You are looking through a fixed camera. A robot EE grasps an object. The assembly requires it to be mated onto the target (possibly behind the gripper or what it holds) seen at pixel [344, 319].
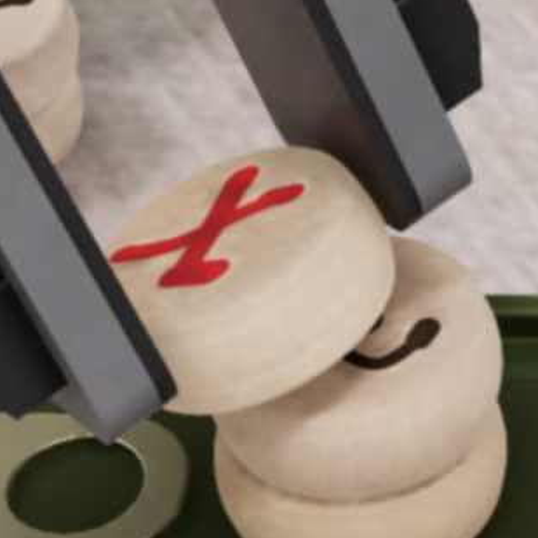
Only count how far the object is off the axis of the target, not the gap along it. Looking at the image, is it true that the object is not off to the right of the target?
Yes
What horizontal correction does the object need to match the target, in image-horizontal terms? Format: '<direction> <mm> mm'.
right 6 mm
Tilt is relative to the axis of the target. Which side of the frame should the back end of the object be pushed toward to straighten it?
Right
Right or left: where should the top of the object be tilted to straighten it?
right
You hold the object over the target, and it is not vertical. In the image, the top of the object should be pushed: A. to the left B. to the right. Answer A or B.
B
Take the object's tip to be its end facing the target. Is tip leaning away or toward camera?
toward
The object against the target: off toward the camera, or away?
toward the camera
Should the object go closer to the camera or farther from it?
Farther
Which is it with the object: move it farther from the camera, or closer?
Move it farther from the camera, 3 mm.
